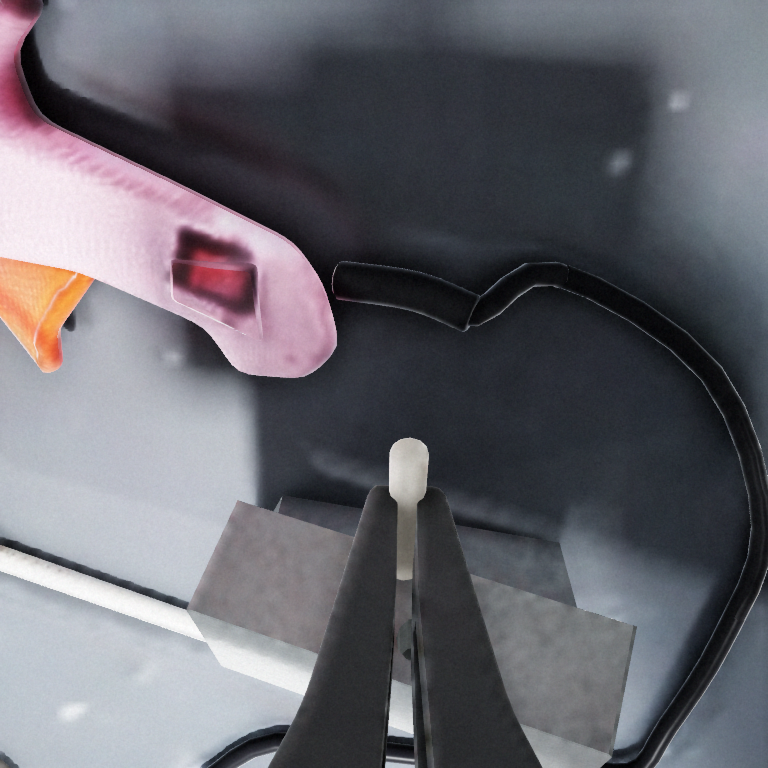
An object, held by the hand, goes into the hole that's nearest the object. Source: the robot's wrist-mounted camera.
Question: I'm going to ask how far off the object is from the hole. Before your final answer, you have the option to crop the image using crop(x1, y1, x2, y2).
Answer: crop(310, 410, 640, 740)
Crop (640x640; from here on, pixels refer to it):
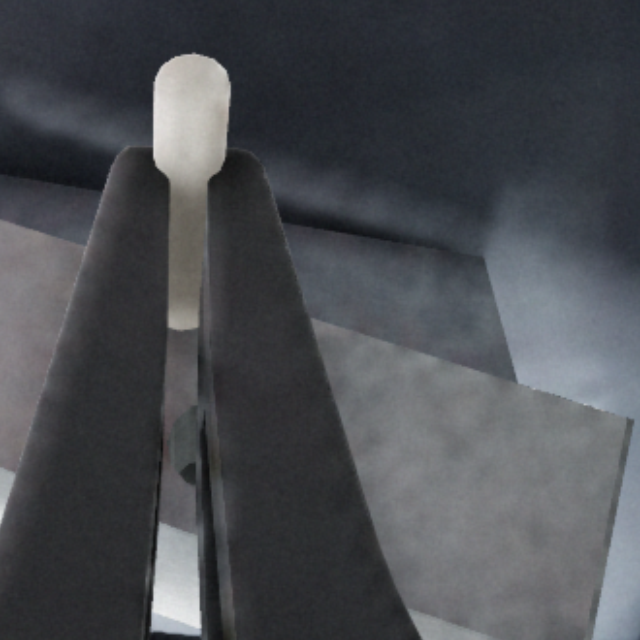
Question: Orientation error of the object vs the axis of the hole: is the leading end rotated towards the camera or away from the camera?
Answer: towards
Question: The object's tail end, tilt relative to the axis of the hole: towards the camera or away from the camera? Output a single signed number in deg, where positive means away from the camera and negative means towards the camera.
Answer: 8
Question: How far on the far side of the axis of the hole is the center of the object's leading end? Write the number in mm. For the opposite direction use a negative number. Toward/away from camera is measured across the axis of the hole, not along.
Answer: 3.5
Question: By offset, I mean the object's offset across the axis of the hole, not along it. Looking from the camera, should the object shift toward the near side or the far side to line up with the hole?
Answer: Near side
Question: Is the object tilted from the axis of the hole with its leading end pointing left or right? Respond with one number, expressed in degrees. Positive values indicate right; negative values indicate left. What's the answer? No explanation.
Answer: -1
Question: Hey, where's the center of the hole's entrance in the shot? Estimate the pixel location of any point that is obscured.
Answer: [211, 445]
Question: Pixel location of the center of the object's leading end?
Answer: [181, 305]
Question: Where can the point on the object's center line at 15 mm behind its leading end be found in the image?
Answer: [187, 195]
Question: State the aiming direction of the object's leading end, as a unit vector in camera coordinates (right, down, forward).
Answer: [-0.01, 0.64, 0.77]
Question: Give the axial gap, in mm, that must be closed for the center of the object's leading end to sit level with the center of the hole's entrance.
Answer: 22.5 mm
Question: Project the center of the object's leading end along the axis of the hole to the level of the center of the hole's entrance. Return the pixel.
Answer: [180, 402]
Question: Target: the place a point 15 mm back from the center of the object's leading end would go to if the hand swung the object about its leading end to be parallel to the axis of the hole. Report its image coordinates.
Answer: [182, 222]
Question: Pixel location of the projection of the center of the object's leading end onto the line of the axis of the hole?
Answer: [217, 354]
